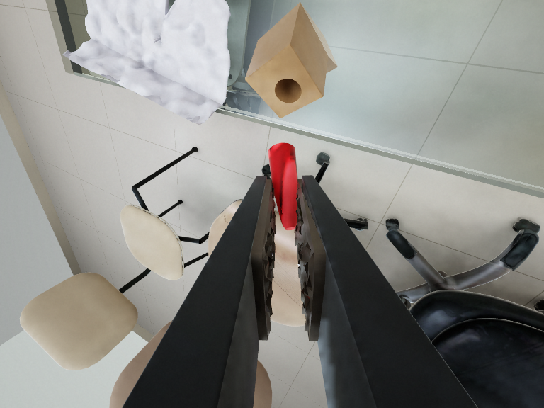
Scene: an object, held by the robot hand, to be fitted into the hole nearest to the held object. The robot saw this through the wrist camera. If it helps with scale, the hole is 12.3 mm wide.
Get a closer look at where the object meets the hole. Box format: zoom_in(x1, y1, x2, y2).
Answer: zoom_in(190, 50, 410, 270)
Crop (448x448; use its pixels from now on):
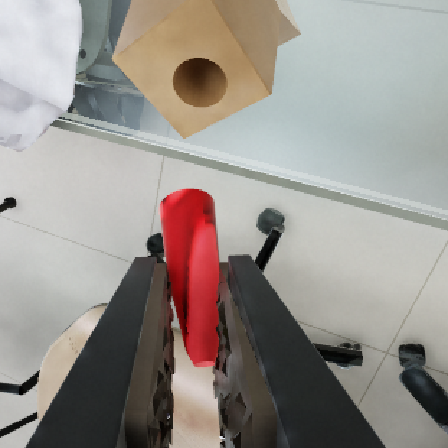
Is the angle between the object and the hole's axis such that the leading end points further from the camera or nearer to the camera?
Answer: further
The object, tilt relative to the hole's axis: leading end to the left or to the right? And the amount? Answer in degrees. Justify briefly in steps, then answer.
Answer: Leading end at (186, 207)
30 mm back along its center line: (202, 352)
If it were straight, that would be at (158, 351)
The difference has a component of 43.1 px to the right
At about 5.89 px/mm, that's 43.1 / 5.89 = 7.3 mm
Its rear end leans asin(7.3 / 30) = 14° that way, so its leading end points to the left
Final answer: 14° left
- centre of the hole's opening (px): (199, 84)
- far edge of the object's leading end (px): (183, 224)
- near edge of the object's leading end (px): (190, 188)
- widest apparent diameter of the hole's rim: 55 px
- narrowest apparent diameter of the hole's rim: 49 px
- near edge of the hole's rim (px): (204, 58)
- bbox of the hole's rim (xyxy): [172, 57, 227, 107]
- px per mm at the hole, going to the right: 4.5
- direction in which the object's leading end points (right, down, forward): [-0.07, -0.91, 0.40]
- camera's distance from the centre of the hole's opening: 10.7 cm
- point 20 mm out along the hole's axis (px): (185, 152)
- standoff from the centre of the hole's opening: 32.6 mm
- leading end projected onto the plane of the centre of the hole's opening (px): (209, 90)
